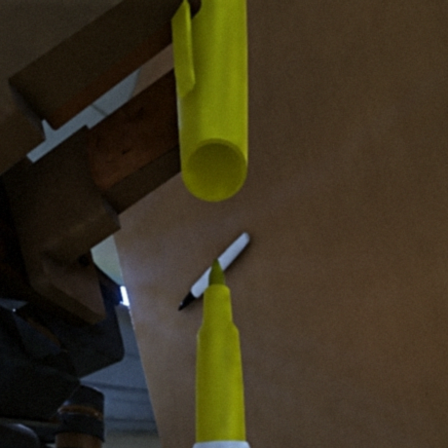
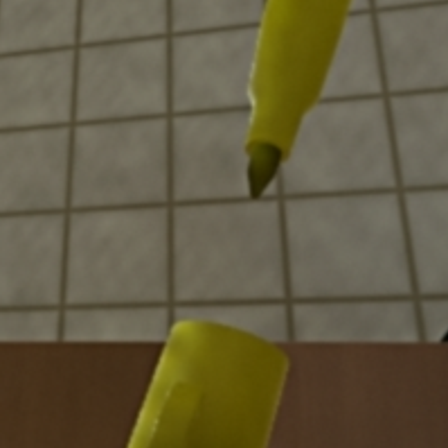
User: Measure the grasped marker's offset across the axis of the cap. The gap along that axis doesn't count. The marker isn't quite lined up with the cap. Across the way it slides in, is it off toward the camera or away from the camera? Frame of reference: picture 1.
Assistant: toward
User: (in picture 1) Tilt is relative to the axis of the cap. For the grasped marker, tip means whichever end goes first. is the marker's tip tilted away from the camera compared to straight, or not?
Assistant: yes
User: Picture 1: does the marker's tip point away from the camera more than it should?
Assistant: yes
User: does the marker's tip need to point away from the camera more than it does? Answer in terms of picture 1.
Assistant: no
